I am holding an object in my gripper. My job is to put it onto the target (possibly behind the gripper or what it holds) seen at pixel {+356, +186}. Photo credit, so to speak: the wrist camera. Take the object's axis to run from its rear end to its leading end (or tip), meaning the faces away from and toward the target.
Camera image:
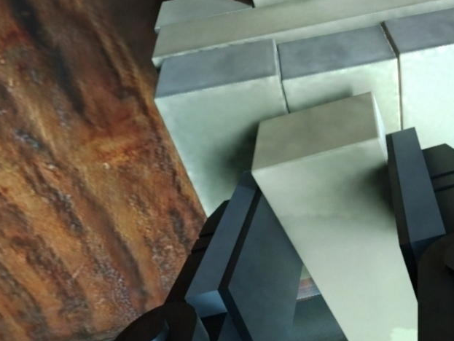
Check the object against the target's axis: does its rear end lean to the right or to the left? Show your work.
Leading end at (362, 218)
10 mm back along its center line: (366, 253)
If it were straight, that would be at (372, 254)
The difference has a component of 5.2 px to the left
At about 4.35 px/mm, that's 5.2 / 4.35 = 1.2 mm
Its rear end leans asin(1.2 / 10) = 7° that way, so its leading end points to the right
Answer: Left
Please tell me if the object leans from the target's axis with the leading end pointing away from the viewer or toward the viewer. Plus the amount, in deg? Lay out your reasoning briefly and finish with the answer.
If it were straight, the object would be seen about 54° from end-on
It's seen about 51° from end-on
Its rear end leans 54 - 51 = 3° toward the viewer, so its leading end points away from the viewer
Answer: Away, 3 degrees
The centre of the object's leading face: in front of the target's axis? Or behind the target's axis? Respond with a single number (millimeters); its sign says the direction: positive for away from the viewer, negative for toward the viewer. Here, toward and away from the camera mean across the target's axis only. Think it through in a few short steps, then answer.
Leading end at (362, 218), target at (356, 186)
Gap along the axis ≈ 6.4 mm
Pushed straight on, it lands at (357, 198)
Its miss has a component of 11.6 px away from the viewer
Scale that way ≈ 2.51 px/mm
Offset = 11.6 / 2.51 = 4.6 mm
Answer: 4.6
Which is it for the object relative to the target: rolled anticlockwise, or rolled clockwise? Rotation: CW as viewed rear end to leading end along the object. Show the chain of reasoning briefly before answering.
Across its leading end, its midline runs from (315, 230) to (410, 206)
Matched to the target, that would run from (313, 225) to (412, 212)
So it's rolled about 10° anticlockwise
Answer: Anticlockwise
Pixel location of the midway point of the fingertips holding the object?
(342, 203)
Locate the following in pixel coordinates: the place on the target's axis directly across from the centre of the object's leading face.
(361, 206)
